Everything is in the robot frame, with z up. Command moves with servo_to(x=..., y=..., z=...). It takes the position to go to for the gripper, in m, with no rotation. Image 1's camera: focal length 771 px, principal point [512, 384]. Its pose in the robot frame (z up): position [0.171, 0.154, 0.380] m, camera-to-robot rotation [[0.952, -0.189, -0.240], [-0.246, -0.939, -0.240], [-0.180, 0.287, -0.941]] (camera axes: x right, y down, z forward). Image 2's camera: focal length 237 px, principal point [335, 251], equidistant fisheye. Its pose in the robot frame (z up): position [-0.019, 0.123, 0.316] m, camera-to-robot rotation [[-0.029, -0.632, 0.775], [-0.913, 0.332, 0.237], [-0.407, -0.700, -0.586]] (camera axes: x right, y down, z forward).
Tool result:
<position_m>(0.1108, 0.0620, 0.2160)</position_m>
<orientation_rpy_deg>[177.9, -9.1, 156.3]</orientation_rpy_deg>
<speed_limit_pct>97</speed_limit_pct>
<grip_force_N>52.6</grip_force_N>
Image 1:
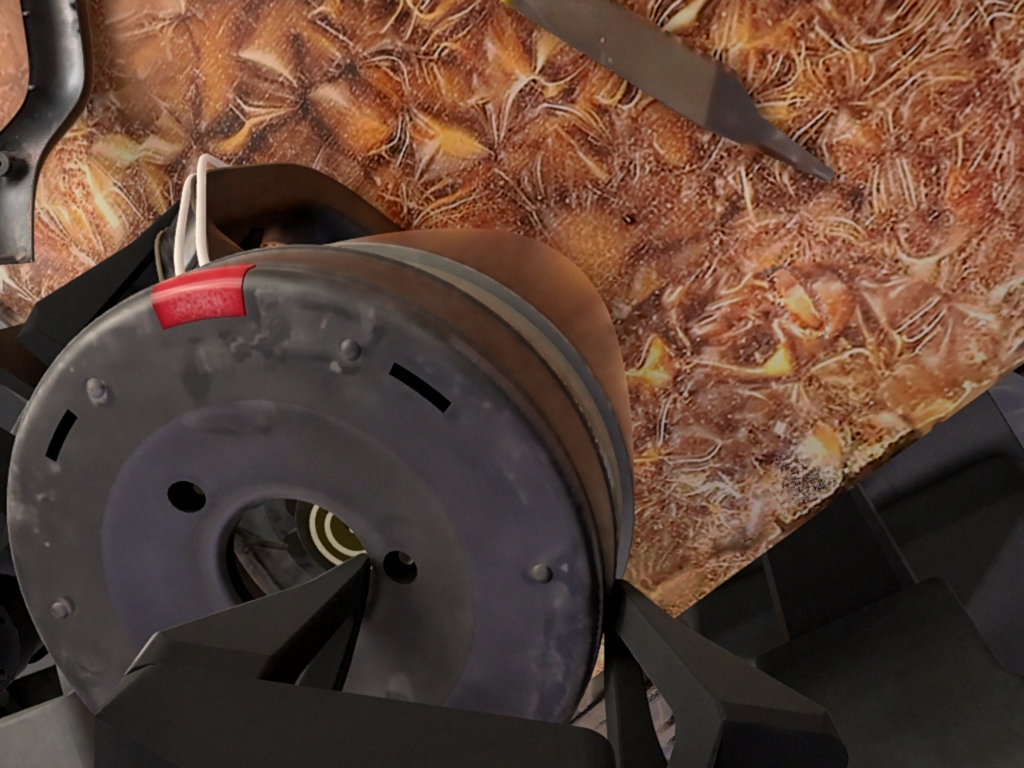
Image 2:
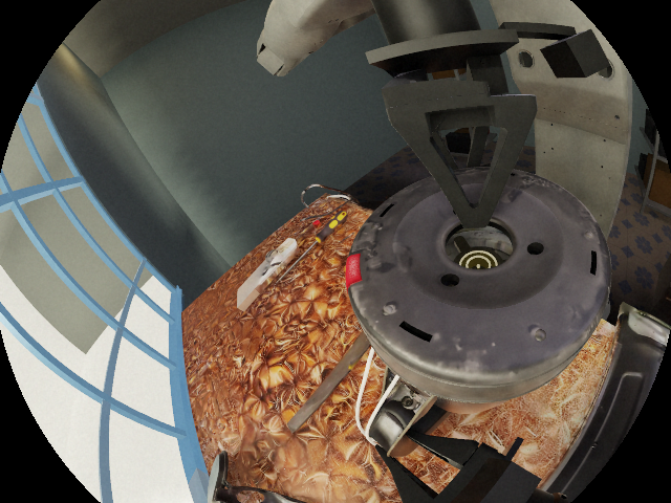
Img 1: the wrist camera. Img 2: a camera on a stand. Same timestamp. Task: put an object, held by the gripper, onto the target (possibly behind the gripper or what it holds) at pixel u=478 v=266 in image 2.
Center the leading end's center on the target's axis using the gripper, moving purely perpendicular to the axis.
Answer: servo_to(x=0.1153, y=0.0603, z=0.2160)

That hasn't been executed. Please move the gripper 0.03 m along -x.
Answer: servo_to(x=0.0808, y=0.0620, z=0.2160)
